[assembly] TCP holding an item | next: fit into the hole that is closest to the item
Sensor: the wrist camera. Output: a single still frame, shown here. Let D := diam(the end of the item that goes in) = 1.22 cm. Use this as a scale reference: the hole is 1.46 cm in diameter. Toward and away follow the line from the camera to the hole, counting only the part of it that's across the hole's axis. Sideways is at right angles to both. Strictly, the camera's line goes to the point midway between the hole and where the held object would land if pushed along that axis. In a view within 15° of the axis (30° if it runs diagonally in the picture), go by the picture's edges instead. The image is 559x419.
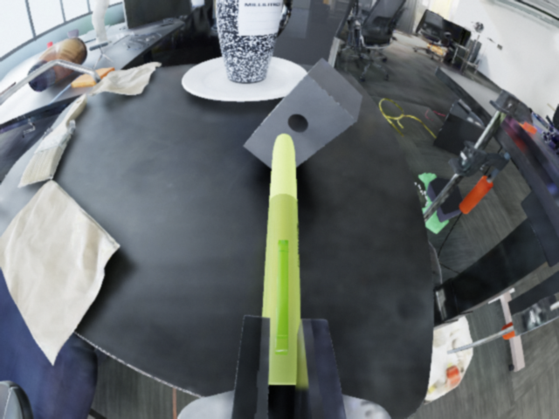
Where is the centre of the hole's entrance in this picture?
(297, 123)
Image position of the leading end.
(284, 139)
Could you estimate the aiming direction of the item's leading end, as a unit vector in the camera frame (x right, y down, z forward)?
[0.02, -0.76, 0.65]
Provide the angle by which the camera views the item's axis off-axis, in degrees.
33 degrees
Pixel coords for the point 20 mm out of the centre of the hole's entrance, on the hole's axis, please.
(288, 138)
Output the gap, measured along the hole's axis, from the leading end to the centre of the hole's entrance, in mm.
28.2 mm
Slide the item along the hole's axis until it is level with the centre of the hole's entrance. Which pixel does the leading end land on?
(297, 117)
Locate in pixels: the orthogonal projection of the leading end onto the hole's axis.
(284, 145)
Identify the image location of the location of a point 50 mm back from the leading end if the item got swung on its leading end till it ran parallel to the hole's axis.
(247, 198)
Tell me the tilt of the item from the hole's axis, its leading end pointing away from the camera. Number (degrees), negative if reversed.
9
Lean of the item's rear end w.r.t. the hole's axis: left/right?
right
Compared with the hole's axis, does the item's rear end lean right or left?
right
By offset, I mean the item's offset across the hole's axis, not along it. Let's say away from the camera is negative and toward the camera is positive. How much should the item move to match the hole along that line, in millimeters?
-3.9 mm
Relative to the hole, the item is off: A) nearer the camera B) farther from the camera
A
